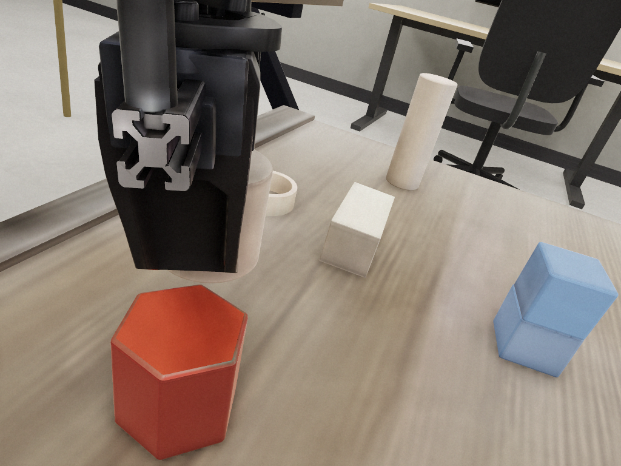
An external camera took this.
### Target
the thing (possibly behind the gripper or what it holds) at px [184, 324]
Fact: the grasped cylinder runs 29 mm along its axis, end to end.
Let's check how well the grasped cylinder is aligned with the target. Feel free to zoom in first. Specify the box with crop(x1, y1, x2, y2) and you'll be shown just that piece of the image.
crop(60, 186, 340, 466)
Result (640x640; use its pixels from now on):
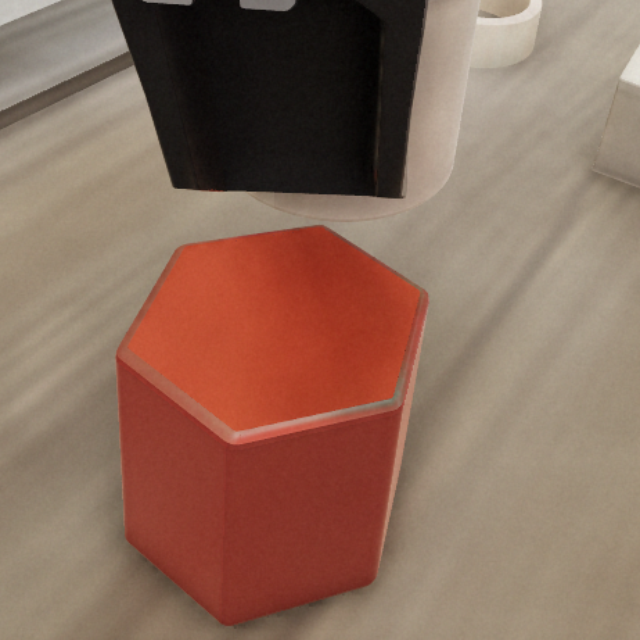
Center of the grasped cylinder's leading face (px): (339,152)
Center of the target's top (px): (283,316)
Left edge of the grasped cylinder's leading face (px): (219,144)
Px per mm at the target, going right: 7.5
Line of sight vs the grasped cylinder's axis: 55°
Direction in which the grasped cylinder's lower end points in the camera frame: [-0.19, 0.84, 0.51]
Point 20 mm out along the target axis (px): (292,202)
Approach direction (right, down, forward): [-0.21, 0.83, 0.52]
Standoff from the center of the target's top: 26.8 mm
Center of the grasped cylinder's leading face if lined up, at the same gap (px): (295,158)
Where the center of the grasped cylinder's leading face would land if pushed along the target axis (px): (323,307)
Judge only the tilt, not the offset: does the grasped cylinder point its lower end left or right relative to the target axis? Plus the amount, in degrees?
Right, 1°
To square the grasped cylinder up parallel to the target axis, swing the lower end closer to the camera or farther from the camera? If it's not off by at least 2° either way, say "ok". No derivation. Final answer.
ok
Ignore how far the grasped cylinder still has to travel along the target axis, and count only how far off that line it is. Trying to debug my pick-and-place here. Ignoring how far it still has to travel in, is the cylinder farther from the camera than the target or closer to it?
Farther
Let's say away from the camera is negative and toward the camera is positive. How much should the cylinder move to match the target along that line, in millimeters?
+2.0 mm
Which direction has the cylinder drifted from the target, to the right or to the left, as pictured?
It has drifted to the right.
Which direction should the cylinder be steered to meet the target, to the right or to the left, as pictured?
It should be steered to the left.
